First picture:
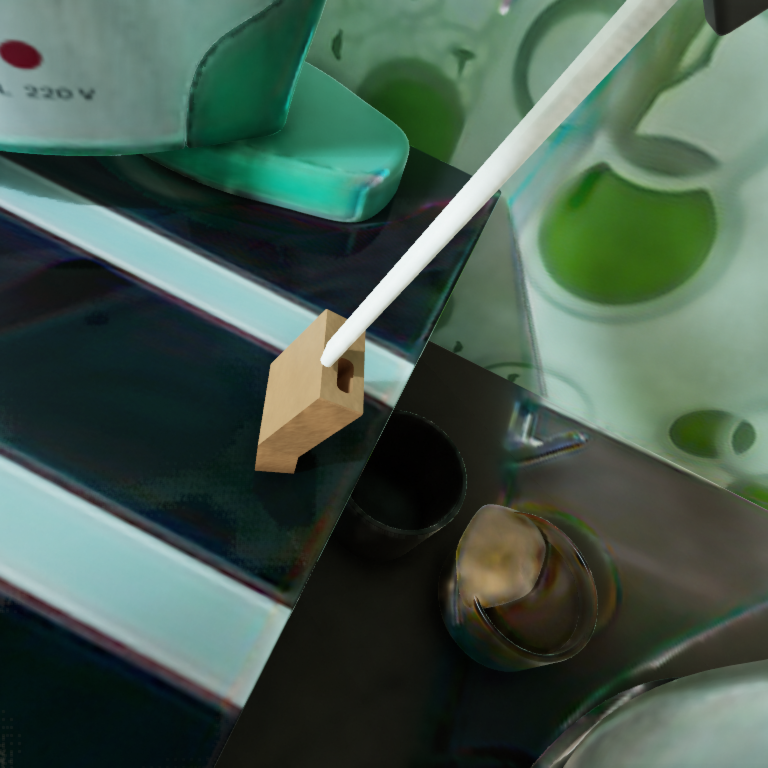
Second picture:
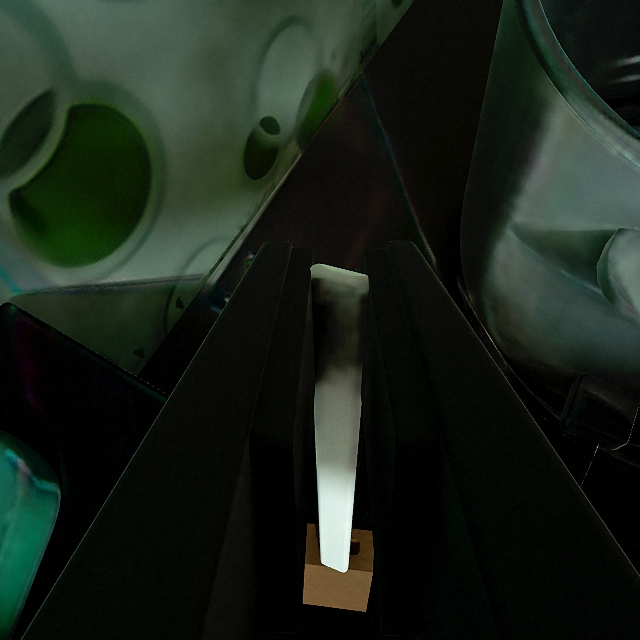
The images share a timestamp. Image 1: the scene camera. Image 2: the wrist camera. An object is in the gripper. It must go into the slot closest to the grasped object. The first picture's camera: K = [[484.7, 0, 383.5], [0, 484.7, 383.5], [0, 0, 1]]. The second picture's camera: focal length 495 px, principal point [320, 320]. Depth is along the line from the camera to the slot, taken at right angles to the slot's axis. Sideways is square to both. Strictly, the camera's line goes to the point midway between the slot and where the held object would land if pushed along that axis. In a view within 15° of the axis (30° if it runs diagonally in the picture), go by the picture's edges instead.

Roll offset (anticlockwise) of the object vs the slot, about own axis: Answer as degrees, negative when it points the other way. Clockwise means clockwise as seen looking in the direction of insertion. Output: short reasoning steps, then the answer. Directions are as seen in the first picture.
Across its leading end, its midline runs from [324, 350] to [335, 357]
Matched to the slot, that would run from [324, 351] to [335, 355]
So it's rolled about 15° clockwise
Answer: -15

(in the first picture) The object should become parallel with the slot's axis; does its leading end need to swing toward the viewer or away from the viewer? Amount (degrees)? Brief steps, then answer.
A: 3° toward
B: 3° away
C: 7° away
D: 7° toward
If it were straight, the object would be seen about 46° from end-on
It's seen about 43° from end-on
Its rear end leans 46 - 43 = 3° toward the viewer, so its leading end points away from the viewer
Answer: A

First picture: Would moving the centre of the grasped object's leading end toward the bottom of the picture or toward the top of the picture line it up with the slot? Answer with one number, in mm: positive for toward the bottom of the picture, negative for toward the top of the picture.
6.3

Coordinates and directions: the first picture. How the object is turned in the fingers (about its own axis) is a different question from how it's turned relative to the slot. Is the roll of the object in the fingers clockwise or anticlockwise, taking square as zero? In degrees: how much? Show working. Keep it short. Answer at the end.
Across its leading end, its midline runs from [324, 350] to [335, 357]
Square in the fingers, that would run from [324, 352] to [335, 355]
So it's rolled about 21° clockwise
Answer: 21° clockwise

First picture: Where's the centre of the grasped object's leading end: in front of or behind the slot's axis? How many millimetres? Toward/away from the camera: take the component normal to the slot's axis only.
1.9 mm in front

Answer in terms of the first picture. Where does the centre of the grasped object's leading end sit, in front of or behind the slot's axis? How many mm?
1.9 mm in front

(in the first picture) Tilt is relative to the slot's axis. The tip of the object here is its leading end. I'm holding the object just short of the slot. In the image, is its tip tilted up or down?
Down

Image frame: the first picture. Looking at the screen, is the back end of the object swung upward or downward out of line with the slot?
upward
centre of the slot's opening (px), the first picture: [345, 375]
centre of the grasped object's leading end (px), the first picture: [329, 353]
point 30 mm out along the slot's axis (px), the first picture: [430, 309]
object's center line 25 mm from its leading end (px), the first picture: [388, 289]
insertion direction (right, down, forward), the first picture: [-0.62, 0.43, 0.66]
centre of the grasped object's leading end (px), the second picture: [334, 562]
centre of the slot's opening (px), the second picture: [344, 545]
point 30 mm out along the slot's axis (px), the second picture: [348, 493]
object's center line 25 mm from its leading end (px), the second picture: [335, 529]
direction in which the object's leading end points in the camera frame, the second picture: [0.02, 0.68, 0.73]
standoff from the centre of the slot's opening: 2.4 mm
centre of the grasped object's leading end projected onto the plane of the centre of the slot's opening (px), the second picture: [334, 566]
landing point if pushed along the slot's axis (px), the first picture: [324, 358]
